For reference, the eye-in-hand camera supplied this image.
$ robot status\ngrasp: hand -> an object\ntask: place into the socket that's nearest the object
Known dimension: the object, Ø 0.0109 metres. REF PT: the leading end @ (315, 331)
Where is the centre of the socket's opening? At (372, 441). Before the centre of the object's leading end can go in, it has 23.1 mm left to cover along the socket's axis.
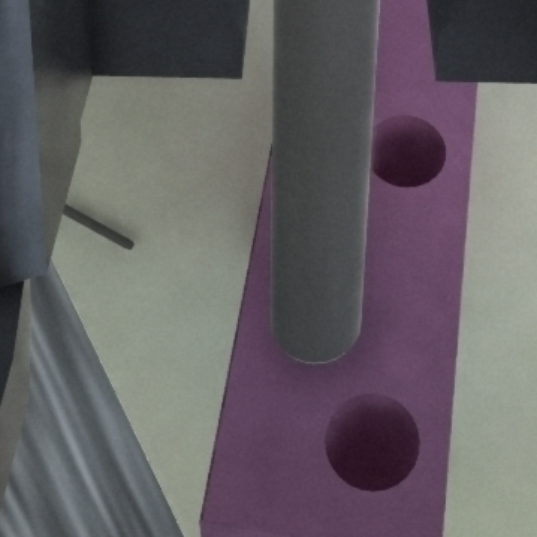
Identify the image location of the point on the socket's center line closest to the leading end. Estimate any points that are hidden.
(381, 369)
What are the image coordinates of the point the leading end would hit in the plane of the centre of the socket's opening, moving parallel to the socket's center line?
(312, 405)
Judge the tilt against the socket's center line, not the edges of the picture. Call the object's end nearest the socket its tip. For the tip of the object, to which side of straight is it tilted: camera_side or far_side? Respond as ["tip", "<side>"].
["tip", "camera_side"]
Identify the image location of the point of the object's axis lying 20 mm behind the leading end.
(319, 216)
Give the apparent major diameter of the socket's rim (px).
99
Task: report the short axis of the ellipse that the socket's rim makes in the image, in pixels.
94
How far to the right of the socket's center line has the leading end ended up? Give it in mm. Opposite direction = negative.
-8.3
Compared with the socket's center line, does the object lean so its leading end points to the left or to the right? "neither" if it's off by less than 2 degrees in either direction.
neither
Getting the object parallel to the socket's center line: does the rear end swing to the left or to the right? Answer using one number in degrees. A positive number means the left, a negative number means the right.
-1
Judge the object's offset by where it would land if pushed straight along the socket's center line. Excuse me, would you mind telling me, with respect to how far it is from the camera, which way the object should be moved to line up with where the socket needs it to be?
Nearer the camera
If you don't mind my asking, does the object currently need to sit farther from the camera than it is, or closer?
closer
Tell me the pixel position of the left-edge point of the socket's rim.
(324, 436)
